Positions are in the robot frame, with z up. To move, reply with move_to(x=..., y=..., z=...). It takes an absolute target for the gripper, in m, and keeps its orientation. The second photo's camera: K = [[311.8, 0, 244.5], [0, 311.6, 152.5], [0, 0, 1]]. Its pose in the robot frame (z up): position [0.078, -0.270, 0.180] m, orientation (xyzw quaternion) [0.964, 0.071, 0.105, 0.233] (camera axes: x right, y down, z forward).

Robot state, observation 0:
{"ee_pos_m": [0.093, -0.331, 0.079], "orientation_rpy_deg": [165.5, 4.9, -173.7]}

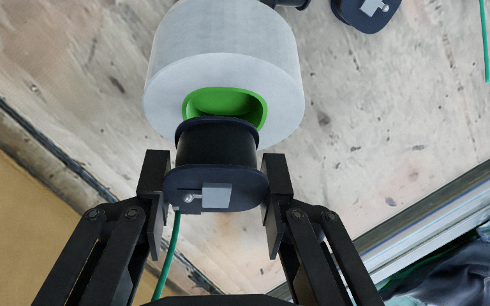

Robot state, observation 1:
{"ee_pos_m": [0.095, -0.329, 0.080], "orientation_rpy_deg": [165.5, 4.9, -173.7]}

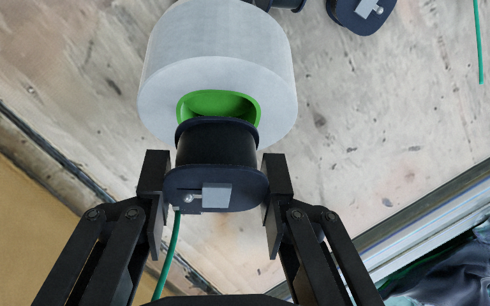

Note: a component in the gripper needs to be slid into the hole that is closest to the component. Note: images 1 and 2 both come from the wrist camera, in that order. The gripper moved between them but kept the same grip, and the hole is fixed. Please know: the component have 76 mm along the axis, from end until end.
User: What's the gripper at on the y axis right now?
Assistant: -0.329

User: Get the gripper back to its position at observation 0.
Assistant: move_to(x=0.093, y=-0.331, z=0.079)

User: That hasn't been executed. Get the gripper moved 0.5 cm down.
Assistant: move_to(x=0.095, y=-0.329, z=0.075)
